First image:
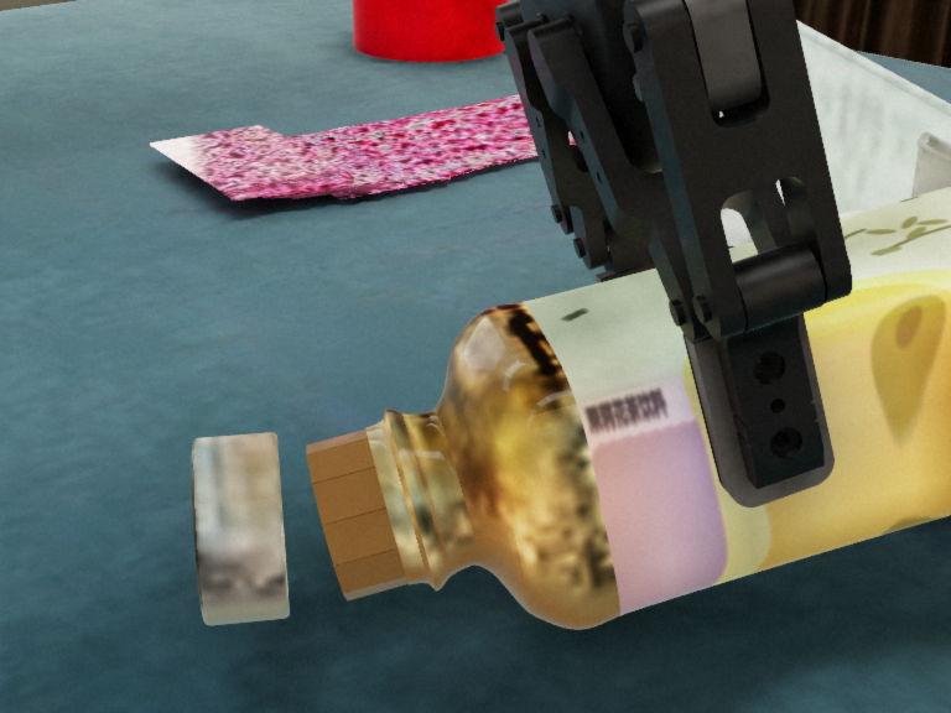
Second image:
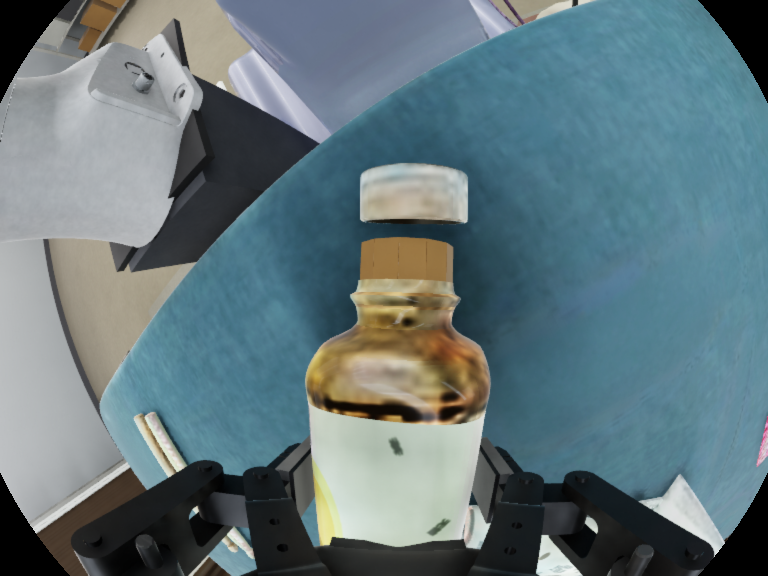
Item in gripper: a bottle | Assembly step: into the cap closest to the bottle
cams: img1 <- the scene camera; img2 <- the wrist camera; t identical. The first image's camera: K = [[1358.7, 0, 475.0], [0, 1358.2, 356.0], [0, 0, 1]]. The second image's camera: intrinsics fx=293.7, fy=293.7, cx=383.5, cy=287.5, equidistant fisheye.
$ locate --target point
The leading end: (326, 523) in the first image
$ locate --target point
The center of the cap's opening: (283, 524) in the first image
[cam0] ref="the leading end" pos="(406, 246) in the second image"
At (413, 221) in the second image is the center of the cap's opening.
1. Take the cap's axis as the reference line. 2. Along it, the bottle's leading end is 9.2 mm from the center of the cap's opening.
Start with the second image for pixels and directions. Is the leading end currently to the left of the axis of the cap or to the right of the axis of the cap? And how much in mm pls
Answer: 3 mm left
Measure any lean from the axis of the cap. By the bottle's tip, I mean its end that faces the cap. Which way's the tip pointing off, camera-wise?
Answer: Away from the camera.
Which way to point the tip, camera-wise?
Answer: Toward the camera.
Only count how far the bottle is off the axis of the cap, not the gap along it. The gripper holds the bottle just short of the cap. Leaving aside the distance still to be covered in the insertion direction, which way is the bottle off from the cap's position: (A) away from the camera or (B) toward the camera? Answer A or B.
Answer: B
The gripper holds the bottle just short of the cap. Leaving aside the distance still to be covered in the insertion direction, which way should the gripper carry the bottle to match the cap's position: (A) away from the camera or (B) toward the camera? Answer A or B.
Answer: A
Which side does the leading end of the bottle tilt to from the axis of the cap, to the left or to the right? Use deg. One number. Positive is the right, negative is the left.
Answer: 0.4
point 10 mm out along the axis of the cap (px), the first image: (329, 520)
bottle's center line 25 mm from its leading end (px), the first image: (436, 491)
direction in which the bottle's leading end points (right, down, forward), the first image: [-0.96, 0.27, -0.08]
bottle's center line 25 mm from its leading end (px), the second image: (405, 312)
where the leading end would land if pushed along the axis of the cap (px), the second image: (407, 221)
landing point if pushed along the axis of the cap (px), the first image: (283, 526)
